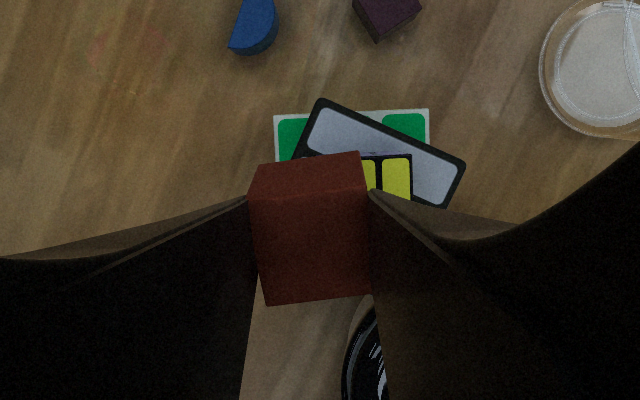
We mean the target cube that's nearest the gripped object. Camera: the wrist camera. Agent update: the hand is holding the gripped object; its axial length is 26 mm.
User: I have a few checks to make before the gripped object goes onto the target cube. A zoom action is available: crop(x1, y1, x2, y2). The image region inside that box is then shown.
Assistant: crop(90, 20, 450, 380)
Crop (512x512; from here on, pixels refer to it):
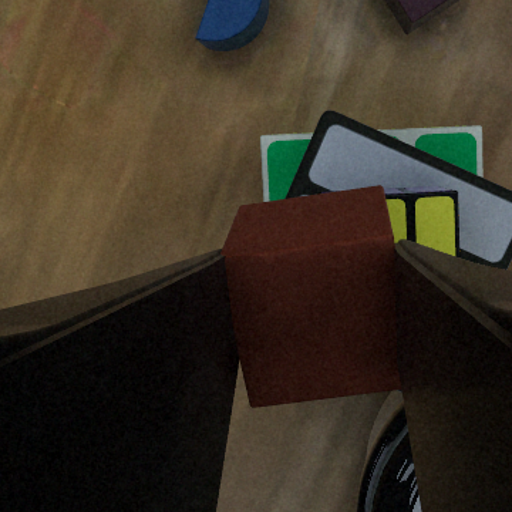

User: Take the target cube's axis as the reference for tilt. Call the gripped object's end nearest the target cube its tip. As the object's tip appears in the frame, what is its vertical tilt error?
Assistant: Tip tilted up

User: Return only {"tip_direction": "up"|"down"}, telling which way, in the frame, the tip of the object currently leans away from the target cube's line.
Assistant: {"tip_direction": "up"}

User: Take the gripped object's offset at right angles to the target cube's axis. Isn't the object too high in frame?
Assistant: Yes

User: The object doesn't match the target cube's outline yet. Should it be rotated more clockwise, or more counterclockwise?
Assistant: It should be rotated more clockwise.

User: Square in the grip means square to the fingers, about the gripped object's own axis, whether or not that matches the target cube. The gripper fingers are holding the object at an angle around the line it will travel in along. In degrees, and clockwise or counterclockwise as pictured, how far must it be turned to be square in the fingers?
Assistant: 6 degrees, clockwise

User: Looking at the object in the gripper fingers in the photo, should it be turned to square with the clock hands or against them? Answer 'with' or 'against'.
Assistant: with

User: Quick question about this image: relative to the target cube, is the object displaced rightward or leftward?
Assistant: It's displaced leftward.

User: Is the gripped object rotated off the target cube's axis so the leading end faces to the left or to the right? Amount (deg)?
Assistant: Left, 1°

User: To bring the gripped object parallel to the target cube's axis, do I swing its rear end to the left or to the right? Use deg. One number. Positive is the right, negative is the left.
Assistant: -1
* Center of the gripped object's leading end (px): x=321, y=261
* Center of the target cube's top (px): x=388, y=266
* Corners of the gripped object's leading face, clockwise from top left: x=238, y=204, x=382, y=183, x=400, y=314, x=265, y=332
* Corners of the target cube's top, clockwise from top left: x=312, y=197, x=459, y=190, x=463, y=333, x=320, y=340
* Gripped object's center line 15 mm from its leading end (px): x=319, y=296
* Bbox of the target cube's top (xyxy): [312, 190, 463, 340]
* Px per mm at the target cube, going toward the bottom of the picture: 5.0
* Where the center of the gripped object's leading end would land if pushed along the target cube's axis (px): x=323, y=252
